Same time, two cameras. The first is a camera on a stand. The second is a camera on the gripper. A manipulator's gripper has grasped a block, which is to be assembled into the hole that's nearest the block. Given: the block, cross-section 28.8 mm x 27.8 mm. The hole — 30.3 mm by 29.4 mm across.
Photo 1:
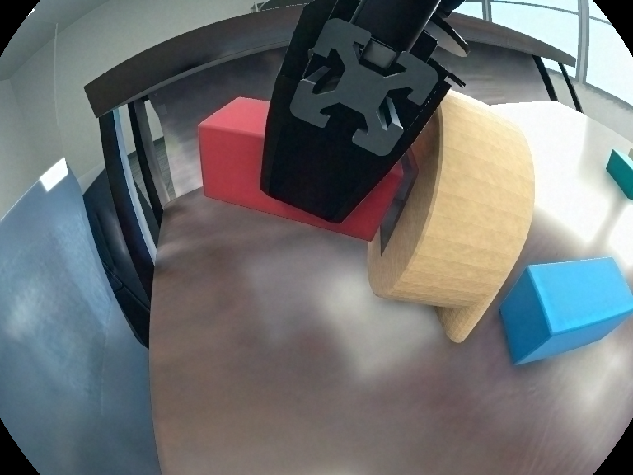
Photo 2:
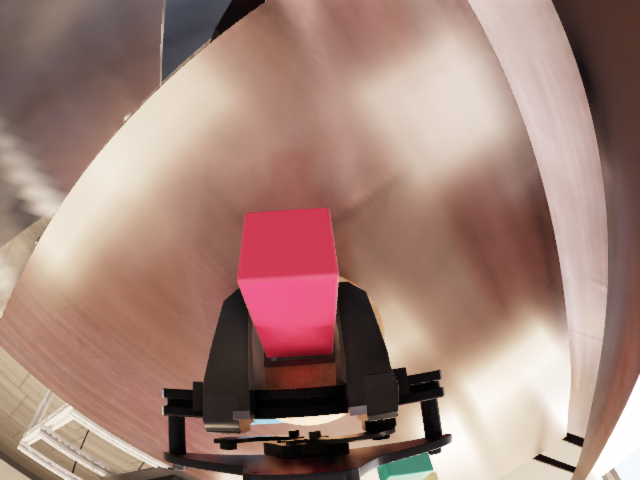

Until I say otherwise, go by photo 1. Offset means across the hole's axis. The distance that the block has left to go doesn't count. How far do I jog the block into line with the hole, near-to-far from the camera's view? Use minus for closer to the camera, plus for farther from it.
+2 mm
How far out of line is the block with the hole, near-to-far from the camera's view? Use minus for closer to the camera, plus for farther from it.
-2 mm
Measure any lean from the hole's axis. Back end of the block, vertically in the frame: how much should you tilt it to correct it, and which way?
5°, down
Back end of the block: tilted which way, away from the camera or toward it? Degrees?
Toward the camera, 2°
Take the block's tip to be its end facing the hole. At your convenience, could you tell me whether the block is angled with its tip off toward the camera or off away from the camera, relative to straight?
Away
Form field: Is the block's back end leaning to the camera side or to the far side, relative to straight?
The back end leans 2° to the camera side.
